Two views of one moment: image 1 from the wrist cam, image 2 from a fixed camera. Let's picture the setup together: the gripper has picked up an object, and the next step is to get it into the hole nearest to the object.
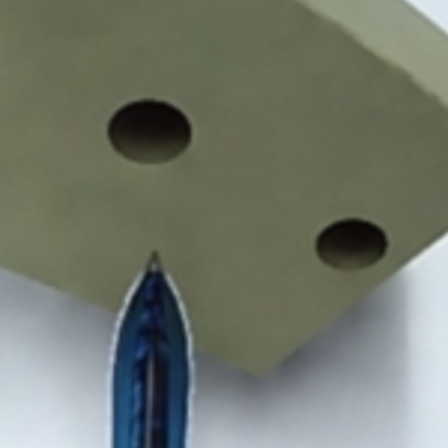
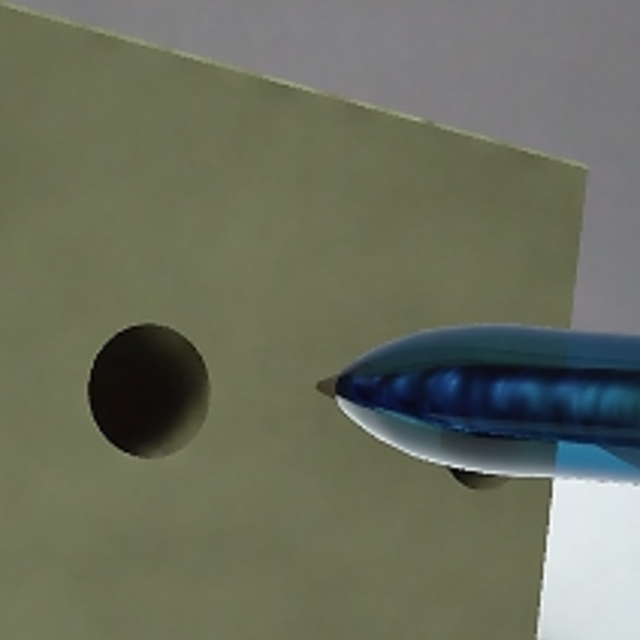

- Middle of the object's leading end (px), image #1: (155, 250)
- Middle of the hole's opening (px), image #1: (149, 132)
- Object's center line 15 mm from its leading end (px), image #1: (152, 338)
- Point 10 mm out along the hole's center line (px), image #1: (147, 171)
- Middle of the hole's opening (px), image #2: (151, 391)
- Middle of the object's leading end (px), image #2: (317, 385)
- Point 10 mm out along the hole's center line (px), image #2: (198, 391)
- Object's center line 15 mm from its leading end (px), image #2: (438, 394)
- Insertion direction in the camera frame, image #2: [-0.52, -0.10, 0.85]
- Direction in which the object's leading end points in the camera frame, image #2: [-0.54, -0.14, 0.83]
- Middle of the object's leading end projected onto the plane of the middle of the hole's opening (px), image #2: (165, 386)
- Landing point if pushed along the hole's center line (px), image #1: (160, 134)
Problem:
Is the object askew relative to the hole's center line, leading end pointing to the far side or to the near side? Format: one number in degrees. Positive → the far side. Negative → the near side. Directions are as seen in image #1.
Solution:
-3
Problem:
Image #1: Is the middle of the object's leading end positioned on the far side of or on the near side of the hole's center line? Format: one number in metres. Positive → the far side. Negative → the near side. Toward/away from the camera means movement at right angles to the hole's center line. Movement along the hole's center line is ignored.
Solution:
0.000
